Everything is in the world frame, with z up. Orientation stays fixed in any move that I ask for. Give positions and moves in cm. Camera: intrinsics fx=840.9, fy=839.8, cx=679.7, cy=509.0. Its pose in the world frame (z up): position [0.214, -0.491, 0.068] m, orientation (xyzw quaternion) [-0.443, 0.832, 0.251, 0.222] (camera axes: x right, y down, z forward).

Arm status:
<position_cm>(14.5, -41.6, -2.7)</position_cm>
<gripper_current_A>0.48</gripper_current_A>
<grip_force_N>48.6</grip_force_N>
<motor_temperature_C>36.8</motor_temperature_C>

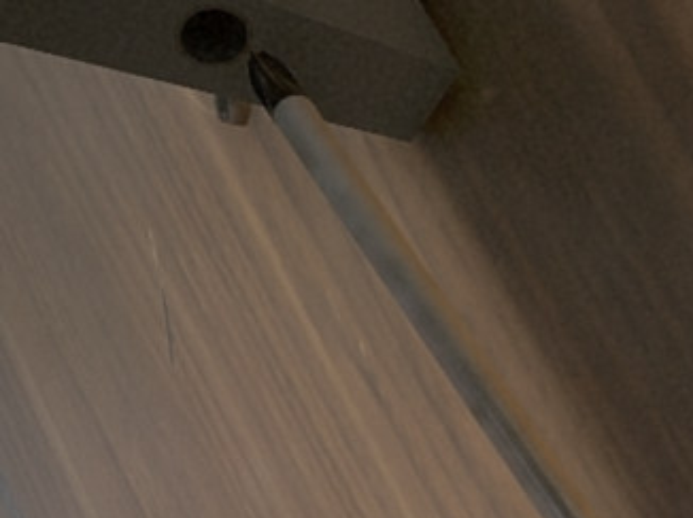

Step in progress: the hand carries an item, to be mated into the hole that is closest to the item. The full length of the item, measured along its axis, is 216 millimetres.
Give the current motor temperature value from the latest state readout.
36.8 C

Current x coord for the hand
14.5 cm

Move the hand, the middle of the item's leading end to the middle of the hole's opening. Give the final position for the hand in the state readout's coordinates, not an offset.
(15.1, -41.3, -2.4)
